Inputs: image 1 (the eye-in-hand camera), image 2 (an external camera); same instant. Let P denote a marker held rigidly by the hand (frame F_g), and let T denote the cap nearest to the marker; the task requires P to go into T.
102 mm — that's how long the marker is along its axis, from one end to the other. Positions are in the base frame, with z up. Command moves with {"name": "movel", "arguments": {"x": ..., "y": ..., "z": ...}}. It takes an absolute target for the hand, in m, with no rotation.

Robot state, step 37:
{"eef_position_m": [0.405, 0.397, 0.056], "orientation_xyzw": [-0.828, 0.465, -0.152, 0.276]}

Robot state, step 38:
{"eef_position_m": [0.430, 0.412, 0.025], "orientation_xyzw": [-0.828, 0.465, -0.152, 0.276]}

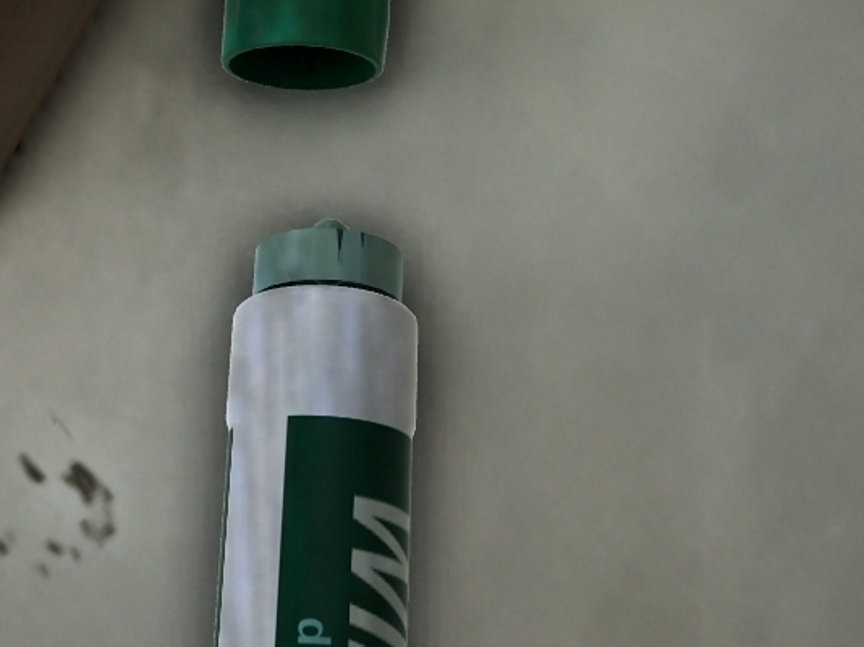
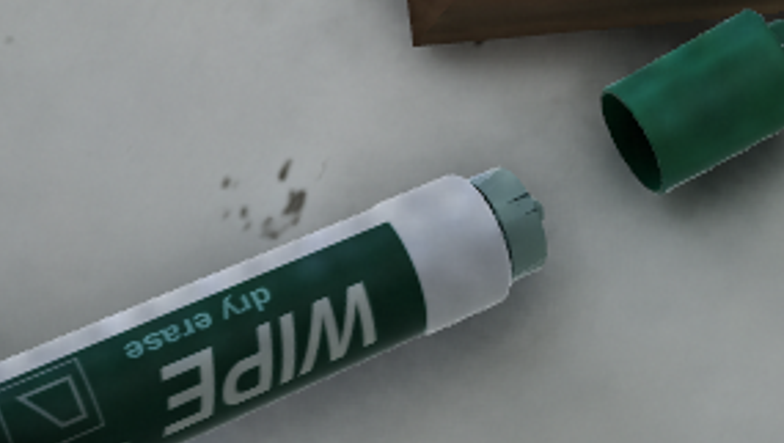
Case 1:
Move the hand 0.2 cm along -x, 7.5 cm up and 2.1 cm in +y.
{"name": "movel", "arguments": {"x": 0.428, "y": 0.433, "z": 0.100}}
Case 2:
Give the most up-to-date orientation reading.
[-0.828, 0.465, -0.152, 0.276]
